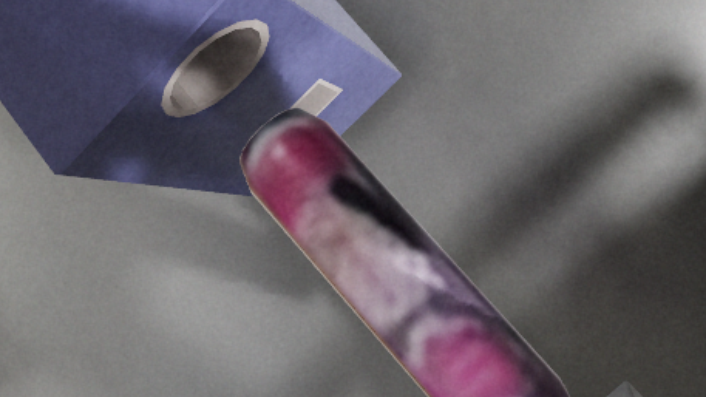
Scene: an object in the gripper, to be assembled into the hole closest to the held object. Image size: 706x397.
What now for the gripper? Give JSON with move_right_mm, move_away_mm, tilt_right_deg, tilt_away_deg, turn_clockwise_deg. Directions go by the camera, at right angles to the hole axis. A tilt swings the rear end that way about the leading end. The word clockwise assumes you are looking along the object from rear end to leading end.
{"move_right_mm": 0.1, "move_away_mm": -0.2, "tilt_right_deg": -2, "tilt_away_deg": 0, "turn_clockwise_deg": 0}
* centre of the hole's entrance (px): (216, 69)
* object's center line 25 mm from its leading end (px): (371, 250)
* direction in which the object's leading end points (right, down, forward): [-0.65, -0.73, 0.21]
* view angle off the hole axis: 63°
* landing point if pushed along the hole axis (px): (216, 70)
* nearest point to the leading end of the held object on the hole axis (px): (270, 135)
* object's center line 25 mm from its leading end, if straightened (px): (367, 254)
